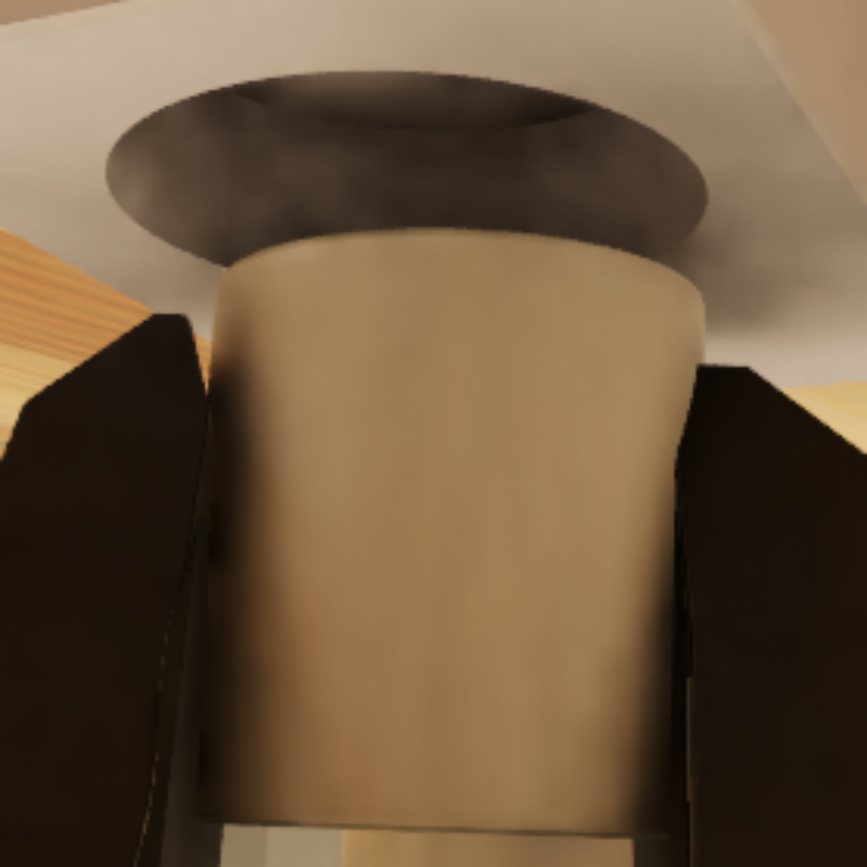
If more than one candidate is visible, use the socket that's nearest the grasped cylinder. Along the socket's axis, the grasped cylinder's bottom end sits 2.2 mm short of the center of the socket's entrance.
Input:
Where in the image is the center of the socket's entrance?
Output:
(407, 200)
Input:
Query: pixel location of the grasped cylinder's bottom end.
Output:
(460, 296)
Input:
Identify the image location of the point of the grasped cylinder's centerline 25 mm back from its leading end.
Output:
(444, 744)
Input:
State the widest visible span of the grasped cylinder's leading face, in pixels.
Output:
488 px
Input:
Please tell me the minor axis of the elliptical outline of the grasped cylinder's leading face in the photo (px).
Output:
127 px
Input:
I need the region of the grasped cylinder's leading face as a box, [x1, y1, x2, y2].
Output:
[216, 224, 704, 352]
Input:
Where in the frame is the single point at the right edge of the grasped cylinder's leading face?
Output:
(701, 305)
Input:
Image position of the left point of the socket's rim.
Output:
(108, 187)
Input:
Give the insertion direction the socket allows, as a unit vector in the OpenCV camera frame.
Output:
[0.03, -0.91, 0.40]
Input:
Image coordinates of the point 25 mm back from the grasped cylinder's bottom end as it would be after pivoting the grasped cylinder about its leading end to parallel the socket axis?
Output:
(443, 742)
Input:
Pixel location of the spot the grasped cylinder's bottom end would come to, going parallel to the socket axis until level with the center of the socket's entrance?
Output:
(461, 260)
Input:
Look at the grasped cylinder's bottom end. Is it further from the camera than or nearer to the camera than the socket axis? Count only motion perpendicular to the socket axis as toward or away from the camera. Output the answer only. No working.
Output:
further
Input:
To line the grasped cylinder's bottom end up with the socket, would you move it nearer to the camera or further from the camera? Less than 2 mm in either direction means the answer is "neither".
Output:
nearer
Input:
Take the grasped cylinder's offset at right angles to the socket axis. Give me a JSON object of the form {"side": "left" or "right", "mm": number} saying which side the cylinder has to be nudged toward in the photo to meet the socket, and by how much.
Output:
{"side": "left", "mm": 3}
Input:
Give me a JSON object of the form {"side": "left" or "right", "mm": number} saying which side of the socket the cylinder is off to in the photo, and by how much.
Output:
{"side": "right", "mm": 3}
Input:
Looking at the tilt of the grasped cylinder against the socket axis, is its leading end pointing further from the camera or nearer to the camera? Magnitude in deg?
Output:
nearer, 4°
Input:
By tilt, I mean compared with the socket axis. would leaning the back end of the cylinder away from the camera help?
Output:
no
